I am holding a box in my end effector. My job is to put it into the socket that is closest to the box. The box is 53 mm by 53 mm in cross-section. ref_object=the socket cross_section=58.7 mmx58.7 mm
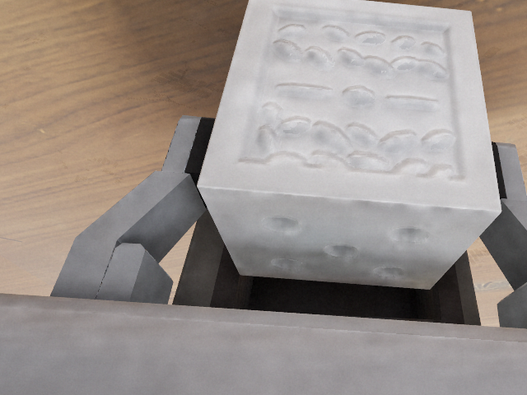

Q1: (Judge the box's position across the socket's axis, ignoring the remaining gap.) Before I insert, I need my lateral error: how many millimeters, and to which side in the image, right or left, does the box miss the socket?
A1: 1.2 mm, left
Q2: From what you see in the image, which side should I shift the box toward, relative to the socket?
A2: The right
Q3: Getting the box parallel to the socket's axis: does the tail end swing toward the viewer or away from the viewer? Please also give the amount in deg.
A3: Away, 9°
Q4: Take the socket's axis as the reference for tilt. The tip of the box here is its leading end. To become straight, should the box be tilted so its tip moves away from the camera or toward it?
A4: It should be tilted so its tip moves toward the camera.
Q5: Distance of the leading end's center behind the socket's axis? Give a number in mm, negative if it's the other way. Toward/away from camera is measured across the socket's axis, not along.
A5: 2.7
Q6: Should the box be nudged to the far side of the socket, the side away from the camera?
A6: No
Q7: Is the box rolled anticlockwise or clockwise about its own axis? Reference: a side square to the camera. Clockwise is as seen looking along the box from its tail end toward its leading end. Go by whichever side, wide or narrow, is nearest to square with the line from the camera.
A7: Anticlockwise
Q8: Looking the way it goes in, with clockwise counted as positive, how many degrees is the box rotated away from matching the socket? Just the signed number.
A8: +2
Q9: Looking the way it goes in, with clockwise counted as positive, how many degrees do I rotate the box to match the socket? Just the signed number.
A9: -2
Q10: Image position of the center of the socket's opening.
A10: [341, 224]
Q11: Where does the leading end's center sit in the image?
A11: [341, 196]
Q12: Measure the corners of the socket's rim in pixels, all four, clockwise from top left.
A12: [264, 150], [421, 161], [442, 320], [232, 310]
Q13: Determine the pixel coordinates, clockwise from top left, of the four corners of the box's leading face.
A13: [269, 119], [422, 133], [430, 290], [239, 275]
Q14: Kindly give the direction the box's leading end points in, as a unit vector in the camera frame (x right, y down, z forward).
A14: [-0.08, 0.54, 0.84]
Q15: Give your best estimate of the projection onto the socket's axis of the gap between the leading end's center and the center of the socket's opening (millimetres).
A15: 11.8 mm
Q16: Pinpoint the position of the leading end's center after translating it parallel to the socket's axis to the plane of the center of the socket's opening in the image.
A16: [338, 217]
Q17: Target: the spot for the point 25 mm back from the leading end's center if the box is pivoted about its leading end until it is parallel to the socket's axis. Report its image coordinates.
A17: [348, 141]
